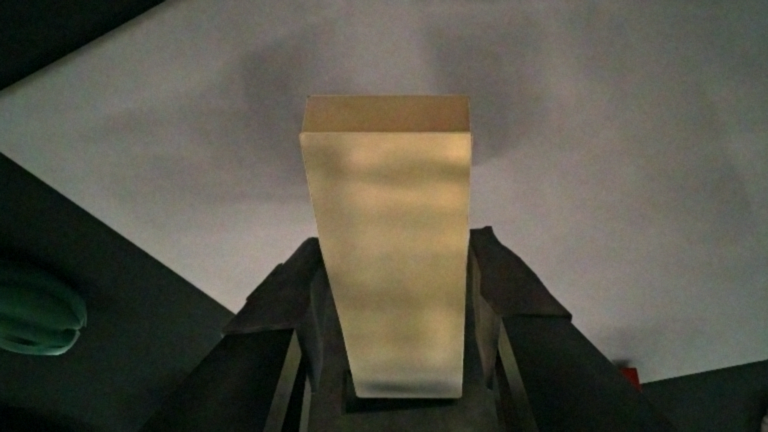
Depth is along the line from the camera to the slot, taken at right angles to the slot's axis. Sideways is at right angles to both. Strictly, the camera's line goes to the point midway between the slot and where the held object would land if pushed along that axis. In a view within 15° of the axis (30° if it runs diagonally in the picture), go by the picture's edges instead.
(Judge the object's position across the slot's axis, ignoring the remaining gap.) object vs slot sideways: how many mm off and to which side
3 mm, right
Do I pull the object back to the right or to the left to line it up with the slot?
left
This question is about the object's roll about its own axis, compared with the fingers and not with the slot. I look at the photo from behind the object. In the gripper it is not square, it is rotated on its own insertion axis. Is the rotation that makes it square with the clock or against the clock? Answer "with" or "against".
against
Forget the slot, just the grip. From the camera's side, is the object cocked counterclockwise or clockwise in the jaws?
clockwise
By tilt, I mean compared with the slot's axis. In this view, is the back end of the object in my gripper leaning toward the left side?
No
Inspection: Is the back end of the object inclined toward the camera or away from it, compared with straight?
The back end is inclined 3° away from the camera.
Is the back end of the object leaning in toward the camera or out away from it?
away
